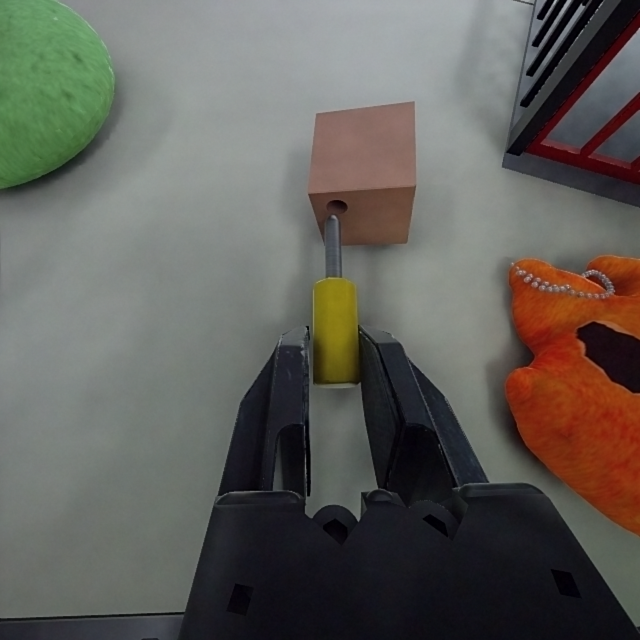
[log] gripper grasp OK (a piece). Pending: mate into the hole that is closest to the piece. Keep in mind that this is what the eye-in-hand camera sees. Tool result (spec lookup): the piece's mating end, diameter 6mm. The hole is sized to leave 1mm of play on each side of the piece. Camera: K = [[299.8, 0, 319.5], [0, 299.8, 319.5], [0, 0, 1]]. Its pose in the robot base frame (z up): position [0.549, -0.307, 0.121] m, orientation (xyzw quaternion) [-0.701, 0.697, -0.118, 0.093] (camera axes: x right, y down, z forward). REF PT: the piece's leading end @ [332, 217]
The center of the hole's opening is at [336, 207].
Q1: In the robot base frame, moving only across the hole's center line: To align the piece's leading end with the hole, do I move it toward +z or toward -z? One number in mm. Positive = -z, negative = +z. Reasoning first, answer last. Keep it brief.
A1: Move to the right ≈ 1.3 mm, along [-0.08, -1.00, 0.03]
Move away from the viewer ≈ -3.0 mm, along [0.00, -0.03, -1.00]
z: 1.3 × 0.03 + -3.0 × -1.0 = 3.0 mm
So: -3.0
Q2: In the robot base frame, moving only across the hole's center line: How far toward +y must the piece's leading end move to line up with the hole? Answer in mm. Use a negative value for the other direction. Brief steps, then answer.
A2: Move to the right ≈ 1.3 mm, along [-0.08, -1.00, 0.03]
Move away from the viewer ≈ -3.0 mm, along [0.00, -0.03, -1.00]
y: 1.3 × -1.0 + -3.0 × -0.03 = -1.2 mm
So: -1.2
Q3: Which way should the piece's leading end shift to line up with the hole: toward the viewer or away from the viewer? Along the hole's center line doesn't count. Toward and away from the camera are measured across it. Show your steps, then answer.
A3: Leading end at [332, 217], hole at [336, 207]
Gap along the axis ≈ 2.5 mm
Pushed straight in, it lands at [332, 212]
Its miss has a component of 5.3 px away from the viewer
Scale that way ≈ 1.75 px/mm
Offset = 5.3 / 1.75 = 3.0 mm
So: toward
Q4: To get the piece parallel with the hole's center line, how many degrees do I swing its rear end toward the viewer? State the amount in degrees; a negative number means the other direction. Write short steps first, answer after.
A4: If it were straight, the piece would be seen about 54° from end-on
It's seen about 52° from end-on
Its rear end leans 54 - 52 = 2° toward the viewer, so its leading end points away from the viewer
So: -2
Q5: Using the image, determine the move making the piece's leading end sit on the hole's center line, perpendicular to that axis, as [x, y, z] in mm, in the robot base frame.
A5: [-0.1, -1.2, 3.1]
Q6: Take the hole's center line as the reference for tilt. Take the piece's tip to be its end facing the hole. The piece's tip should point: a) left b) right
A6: b
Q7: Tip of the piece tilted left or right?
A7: Left
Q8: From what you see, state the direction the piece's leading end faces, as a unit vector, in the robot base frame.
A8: [1.00, 0.00, -0.03]
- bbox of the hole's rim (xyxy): [326, 199, 347, 214]
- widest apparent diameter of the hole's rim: 22 px
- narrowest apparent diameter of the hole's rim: 14 px
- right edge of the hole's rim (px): [347, 207]
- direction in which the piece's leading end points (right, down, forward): [0.00, -0.95, 0.32]
